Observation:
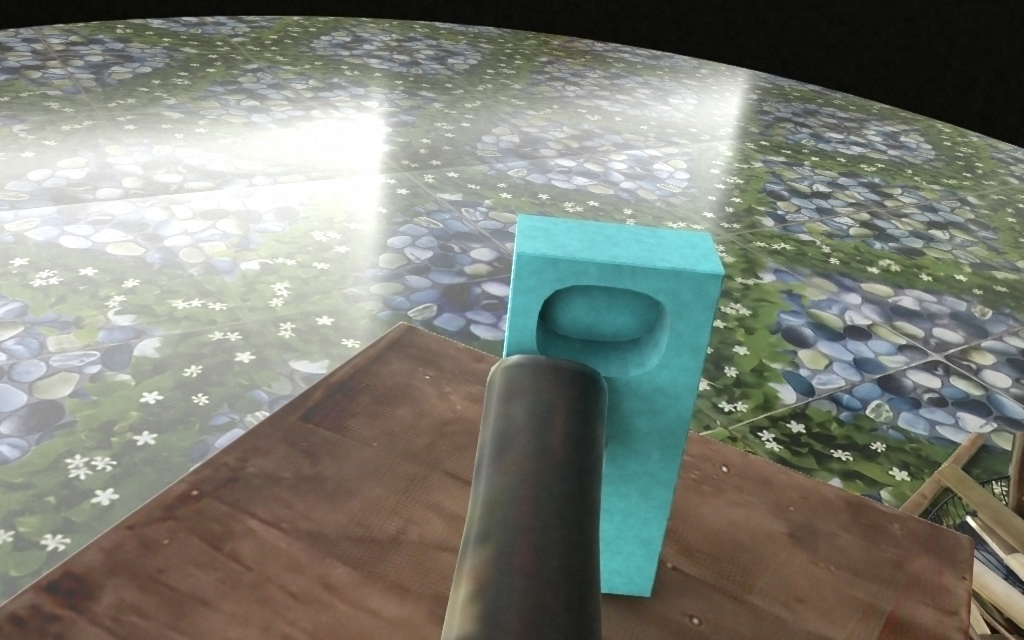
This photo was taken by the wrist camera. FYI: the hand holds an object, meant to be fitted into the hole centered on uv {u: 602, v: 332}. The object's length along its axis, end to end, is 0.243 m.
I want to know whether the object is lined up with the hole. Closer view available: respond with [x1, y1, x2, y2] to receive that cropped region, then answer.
[290, 130, 800, 640]
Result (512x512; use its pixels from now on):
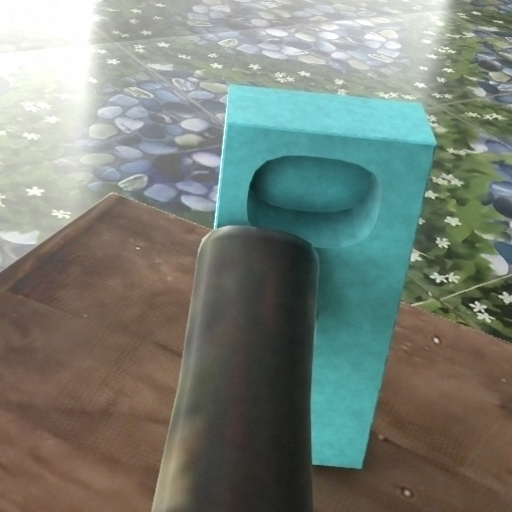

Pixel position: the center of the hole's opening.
[313, 203]

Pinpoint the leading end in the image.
[257, 264]

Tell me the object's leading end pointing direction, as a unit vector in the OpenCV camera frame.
[0.08, -0.43, 0.90]

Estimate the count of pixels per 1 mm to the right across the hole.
4.3

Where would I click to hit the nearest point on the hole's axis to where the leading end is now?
[314, 208]

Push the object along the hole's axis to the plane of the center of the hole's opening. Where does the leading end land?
[257, 257]

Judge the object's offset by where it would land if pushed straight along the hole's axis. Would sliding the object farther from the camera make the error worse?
Yes

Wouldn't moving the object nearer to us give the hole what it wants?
Yes

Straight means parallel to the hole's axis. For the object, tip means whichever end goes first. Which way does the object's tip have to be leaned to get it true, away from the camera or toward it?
Toward

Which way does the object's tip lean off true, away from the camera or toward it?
Away

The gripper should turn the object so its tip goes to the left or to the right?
So the tip goes to the left.

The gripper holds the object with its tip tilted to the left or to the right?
The tip is tilted to the right.

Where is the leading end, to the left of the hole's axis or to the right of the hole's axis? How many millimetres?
left, 13.9 mm

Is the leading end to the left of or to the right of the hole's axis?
left
